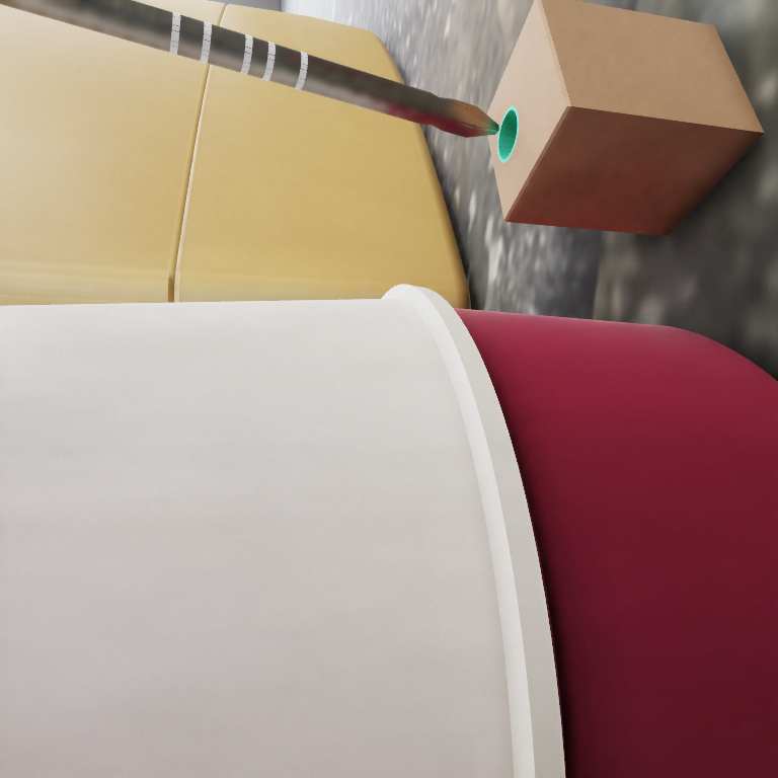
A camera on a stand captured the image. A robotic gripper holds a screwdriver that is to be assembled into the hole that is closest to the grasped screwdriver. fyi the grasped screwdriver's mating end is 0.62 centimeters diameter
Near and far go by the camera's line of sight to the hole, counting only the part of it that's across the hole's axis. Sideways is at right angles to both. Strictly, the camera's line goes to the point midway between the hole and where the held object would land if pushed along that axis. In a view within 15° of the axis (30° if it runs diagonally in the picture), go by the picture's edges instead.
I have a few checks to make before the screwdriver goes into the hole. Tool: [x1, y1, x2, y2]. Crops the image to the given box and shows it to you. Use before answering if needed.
[410, 60, 580, 230]
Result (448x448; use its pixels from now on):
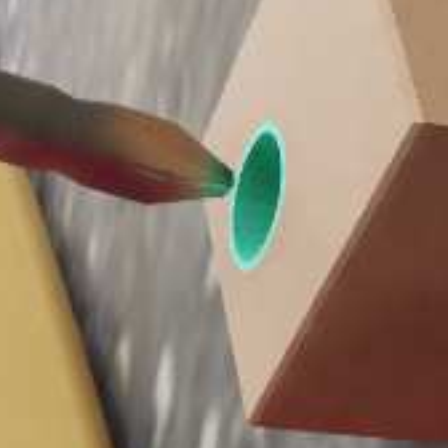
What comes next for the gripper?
Swing the screwdriver's rear end 7° toward the bottom of the picture and 10° away from the viewer, pivoting on its leading end. Then slide it straight in.
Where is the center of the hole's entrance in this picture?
(256, 197)
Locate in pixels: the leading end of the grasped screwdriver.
(233, 186)
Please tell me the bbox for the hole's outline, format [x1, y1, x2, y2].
[232, 131, 281, 262]
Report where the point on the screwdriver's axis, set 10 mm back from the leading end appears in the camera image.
(129, 154)
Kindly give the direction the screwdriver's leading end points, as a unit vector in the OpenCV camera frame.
[0.91, 0.07, 0.41]
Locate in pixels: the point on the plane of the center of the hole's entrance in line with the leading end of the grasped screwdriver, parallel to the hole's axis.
(254, 188)
